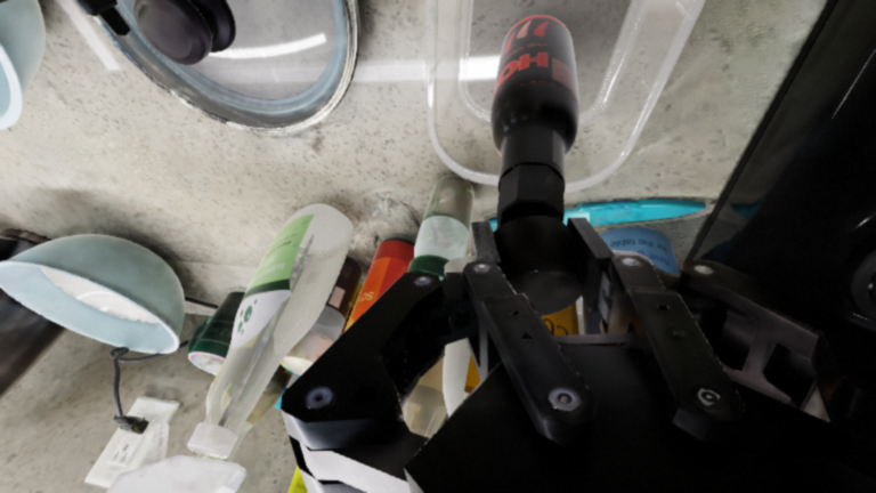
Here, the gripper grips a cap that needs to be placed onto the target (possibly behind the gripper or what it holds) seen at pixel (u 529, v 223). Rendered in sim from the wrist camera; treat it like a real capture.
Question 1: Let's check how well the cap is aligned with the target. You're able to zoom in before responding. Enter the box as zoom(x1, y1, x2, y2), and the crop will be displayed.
zoom(420, 170, 600, 350)
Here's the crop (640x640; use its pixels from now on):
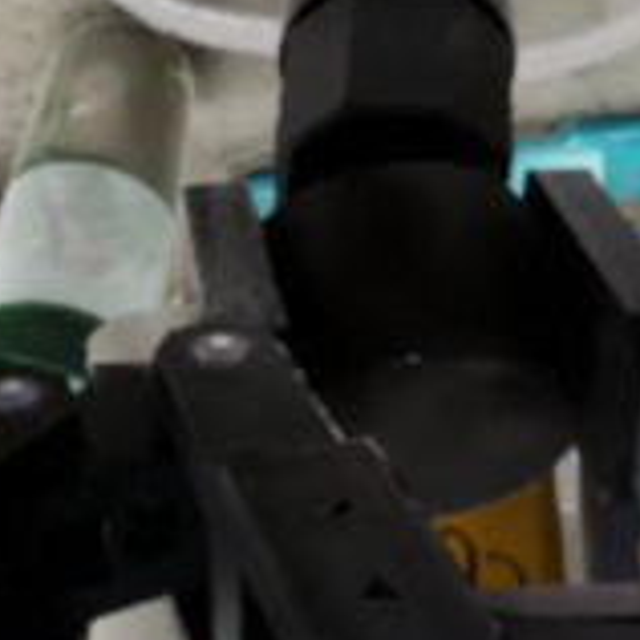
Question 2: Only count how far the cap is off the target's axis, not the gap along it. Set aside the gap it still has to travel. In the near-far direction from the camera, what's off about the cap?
It's too far from the camera.
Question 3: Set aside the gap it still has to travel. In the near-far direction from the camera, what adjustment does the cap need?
Move it nearer the camera.
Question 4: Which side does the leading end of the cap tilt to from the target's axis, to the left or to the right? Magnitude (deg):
11° left
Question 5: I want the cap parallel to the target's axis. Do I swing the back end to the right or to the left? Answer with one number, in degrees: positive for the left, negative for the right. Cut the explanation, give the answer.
11
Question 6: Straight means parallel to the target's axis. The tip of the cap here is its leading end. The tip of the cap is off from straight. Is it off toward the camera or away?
toward
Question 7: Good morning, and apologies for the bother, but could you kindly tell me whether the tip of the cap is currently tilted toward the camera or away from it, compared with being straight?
Toward
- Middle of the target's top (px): (389, 189)
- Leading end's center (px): (382, 261)
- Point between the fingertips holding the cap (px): (378, 250)
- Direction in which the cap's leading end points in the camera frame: [-0.02, -0.77, 0.64]
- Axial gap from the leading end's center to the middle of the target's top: 9 mm
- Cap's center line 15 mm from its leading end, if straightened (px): (376, 364)
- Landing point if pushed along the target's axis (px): (385, 202)
